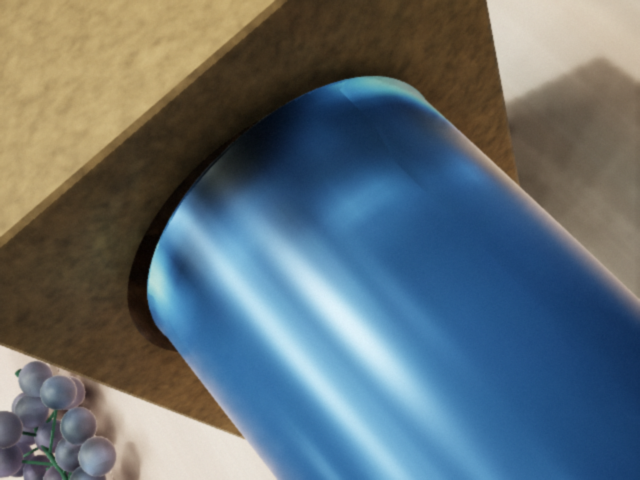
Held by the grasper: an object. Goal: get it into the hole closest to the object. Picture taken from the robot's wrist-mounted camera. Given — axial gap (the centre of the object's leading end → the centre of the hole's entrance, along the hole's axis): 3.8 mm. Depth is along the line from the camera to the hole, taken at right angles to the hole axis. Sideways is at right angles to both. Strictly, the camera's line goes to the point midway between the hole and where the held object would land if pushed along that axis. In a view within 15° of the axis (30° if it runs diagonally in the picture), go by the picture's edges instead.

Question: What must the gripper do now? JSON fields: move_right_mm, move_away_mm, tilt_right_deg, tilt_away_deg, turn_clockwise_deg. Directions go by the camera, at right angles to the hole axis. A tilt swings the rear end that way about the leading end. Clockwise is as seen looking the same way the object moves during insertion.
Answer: {"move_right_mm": -3.9, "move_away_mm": 5.7, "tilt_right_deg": -1, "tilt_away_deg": -1, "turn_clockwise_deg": 0}
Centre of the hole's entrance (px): x=281, y=235
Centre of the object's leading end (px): x=299, y=221
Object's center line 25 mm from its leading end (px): x=391, y=322
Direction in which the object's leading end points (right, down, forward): [-0.60, -0.65, 0.47]
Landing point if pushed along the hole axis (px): x=287, y=207
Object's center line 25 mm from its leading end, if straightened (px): x=388, y=322
